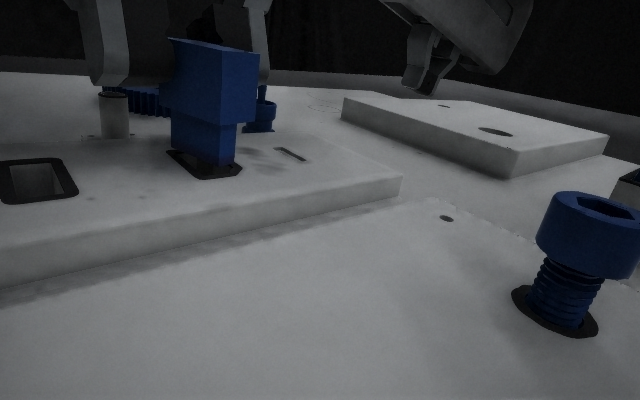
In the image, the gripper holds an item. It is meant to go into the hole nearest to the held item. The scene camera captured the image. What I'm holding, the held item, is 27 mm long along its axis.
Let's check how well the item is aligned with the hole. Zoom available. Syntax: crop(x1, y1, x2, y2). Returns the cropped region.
crop(110, 20, 300, 210)
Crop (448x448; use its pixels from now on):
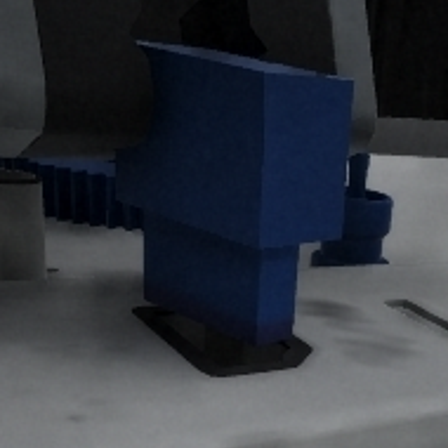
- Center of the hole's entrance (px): [226, 334]
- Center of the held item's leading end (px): [225, 316]
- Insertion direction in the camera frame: [-0.15, 0.90, 0.40]
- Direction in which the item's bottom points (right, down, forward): [-0.16, 0.90, 0.40]
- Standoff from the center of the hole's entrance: 2.2 mm
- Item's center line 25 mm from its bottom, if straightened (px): [232, 79]
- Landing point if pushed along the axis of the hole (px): [225, 335]

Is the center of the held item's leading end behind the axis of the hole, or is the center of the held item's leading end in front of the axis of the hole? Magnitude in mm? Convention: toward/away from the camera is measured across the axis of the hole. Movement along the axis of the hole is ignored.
In front, 0.5 mm

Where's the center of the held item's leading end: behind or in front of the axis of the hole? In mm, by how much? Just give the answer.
In front, 0.5 mm

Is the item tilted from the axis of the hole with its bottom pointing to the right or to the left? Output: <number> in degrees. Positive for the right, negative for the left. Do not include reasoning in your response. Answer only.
0

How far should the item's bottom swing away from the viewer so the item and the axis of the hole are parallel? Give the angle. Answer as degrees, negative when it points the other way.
0
